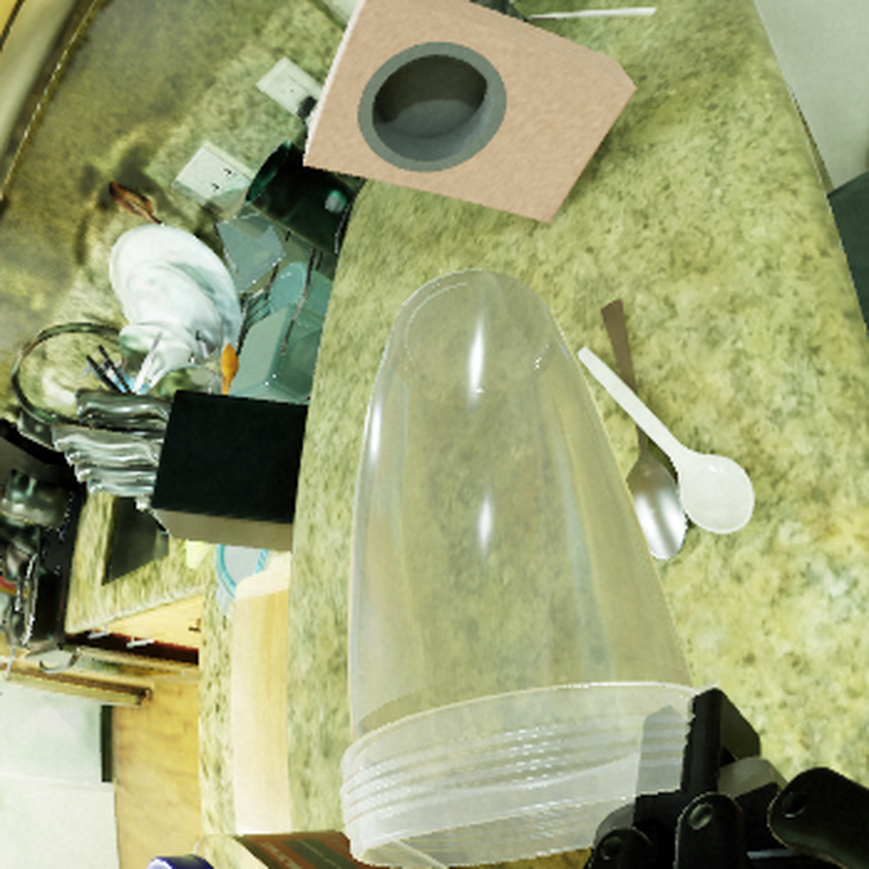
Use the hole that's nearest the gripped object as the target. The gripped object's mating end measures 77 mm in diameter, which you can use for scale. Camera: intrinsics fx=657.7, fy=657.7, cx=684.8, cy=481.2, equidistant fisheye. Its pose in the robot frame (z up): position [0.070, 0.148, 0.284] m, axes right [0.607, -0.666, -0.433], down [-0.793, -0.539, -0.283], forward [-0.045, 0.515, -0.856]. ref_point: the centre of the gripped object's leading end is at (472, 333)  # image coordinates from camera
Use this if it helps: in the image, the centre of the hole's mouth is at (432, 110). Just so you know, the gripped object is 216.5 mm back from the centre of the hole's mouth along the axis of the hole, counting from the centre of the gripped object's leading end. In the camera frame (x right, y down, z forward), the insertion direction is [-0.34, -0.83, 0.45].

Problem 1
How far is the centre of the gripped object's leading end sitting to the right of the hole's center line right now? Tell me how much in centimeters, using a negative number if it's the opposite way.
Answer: 0.1
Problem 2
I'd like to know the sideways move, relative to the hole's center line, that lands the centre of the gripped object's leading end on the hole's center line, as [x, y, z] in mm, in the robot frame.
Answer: [-2.5, 1.2, -3.0]
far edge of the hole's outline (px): (439, 160)
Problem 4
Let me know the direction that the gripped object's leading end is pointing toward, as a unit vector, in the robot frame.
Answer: [0.44, 0.89, -0.13]
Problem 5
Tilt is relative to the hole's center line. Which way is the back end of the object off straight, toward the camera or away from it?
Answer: Toward the camera, by 6°.
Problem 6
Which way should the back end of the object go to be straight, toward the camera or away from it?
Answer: Away from the camera, by 6°.
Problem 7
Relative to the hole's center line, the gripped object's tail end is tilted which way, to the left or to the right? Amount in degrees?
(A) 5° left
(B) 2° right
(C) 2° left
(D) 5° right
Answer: A
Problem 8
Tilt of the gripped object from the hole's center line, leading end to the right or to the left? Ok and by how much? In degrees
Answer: right, 5°
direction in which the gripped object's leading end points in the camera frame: [-0.27, -0.79, 0.55]
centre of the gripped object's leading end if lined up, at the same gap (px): (472, 340)
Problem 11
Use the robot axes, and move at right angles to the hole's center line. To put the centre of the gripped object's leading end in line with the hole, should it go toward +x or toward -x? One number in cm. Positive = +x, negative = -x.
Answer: -0.2
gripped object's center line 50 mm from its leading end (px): (480, 423)
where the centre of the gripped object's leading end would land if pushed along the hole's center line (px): (432, 104)
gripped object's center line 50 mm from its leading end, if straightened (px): (494, 429)
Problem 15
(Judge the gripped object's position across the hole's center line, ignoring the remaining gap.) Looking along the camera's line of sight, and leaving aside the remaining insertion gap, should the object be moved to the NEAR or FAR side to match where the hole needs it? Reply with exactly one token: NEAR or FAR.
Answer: FAR
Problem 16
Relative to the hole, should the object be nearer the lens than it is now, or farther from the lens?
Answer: Farther
